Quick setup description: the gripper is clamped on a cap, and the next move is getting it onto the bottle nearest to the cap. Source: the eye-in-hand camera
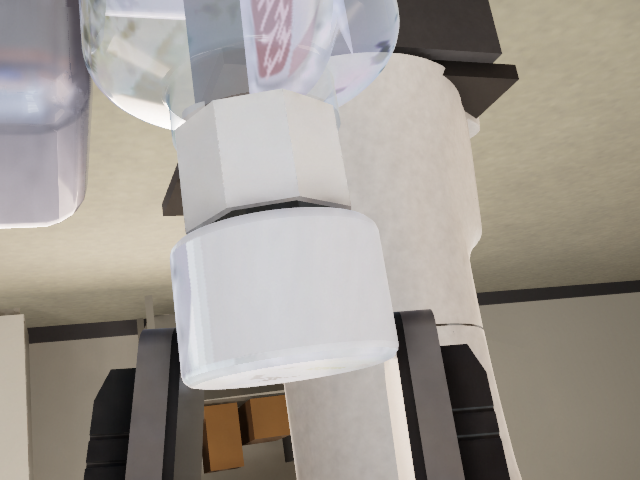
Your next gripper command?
Tilt the cap's back end 2.6 deg toward the camera, pivoting on its leading end. Then slide it straight on.
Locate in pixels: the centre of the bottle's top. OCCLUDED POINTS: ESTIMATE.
(273, 231)
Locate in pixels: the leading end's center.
(274, 238)
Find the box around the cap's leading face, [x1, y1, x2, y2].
[169, 203, 376, 265]
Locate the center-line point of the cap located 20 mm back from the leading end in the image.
(291, 363)
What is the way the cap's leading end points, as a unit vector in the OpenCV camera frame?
[-0.15, -0.95, 0.26]
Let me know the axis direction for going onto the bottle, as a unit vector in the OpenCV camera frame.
[-0.15, -0.94, 0.30]
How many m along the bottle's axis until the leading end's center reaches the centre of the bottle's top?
0.0013 m
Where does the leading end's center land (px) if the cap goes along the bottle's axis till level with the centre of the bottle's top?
(273, 231)
